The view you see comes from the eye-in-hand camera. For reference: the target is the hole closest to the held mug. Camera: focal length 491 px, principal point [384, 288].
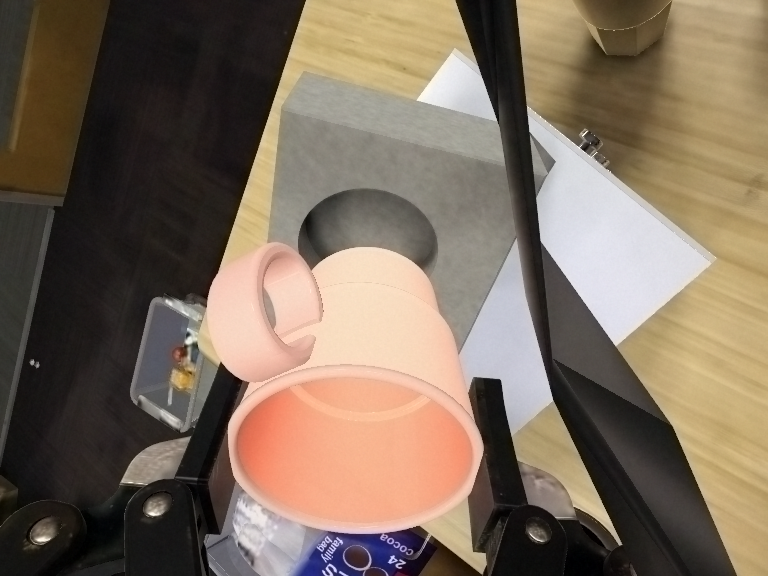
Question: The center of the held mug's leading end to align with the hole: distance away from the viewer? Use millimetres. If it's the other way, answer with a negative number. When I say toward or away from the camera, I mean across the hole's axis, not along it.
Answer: -10.0
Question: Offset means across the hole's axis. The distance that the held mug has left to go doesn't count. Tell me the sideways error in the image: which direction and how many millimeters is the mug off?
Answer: Right, 2.6 mm
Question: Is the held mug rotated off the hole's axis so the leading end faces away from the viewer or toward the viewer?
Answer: away
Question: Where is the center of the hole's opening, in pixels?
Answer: [367, 251]
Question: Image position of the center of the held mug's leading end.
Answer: [368, 302]
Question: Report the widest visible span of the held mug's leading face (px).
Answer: 133 px
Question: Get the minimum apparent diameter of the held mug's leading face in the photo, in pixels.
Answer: 107 px
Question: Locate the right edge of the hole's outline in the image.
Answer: [436, 260]
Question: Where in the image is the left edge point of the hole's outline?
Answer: [297, 242]
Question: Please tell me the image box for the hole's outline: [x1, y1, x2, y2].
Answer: [298, 188, 438, 304]
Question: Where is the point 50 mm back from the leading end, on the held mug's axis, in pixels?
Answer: [358, 412]
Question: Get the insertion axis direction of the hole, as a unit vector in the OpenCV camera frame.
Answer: [0.05, -0.63, 0.78]
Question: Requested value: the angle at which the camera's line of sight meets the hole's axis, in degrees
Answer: 35°
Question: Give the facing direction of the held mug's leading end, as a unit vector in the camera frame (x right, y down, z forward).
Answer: [0.03, -0.57, 0.82]
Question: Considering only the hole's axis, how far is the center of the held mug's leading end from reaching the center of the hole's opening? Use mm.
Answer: 16.6 mm
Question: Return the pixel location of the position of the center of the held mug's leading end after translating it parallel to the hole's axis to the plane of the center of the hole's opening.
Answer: [371, 274]
